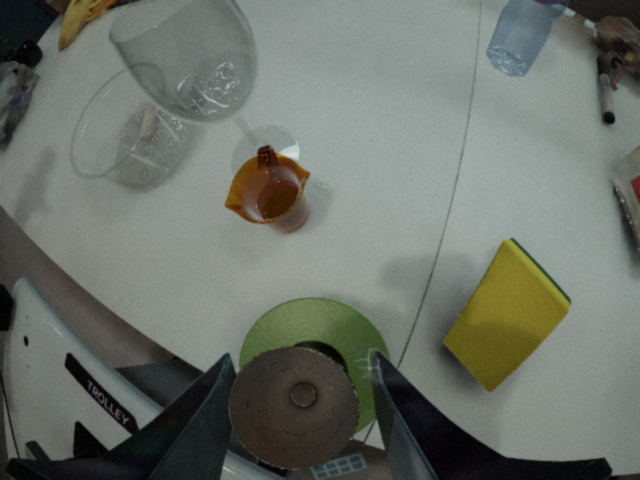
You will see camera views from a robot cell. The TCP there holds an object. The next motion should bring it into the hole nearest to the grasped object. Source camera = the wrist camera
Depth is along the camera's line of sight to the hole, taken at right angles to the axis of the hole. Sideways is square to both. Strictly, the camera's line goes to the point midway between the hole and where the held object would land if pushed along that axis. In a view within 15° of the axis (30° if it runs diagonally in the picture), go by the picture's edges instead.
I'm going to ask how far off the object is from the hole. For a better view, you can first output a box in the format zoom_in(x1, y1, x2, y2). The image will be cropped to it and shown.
zoom_in(220, 270, 430, 480)
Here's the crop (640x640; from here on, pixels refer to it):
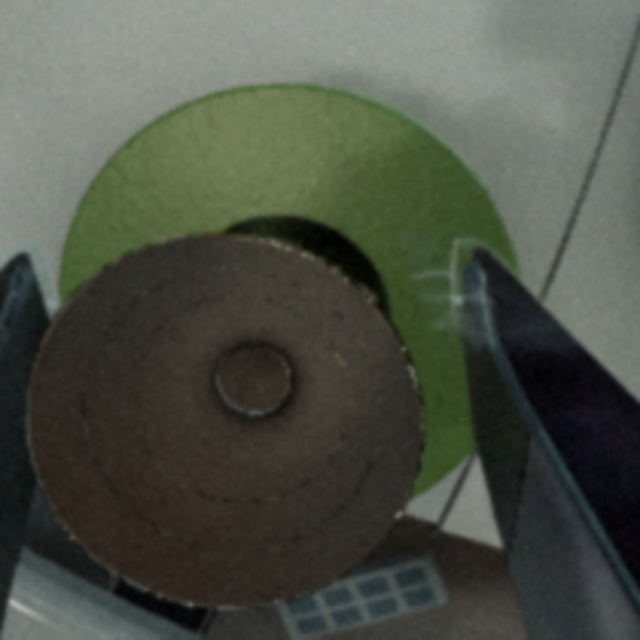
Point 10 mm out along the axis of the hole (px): x=274, y=330

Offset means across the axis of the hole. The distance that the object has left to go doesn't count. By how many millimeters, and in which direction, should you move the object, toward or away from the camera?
3.4 mm toward the camera

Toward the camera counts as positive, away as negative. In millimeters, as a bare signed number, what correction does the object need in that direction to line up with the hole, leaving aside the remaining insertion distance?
3.4

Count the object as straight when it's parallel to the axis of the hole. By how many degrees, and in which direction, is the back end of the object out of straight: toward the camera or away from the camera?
14°, toward the camera

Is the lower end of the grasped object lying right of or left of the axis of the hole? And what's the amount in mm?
Right, 2.9 mm
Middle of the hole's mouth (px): x=281, y=319
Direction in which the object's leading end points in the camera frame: [0.02, 0.39, 0.92]
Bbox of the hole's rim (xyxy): [177, 215, 390, 418]
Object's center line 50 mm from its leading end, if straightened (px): x=235, y=415
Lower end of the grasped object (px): x=279, y=344
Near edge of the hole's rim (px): x=336, y=231
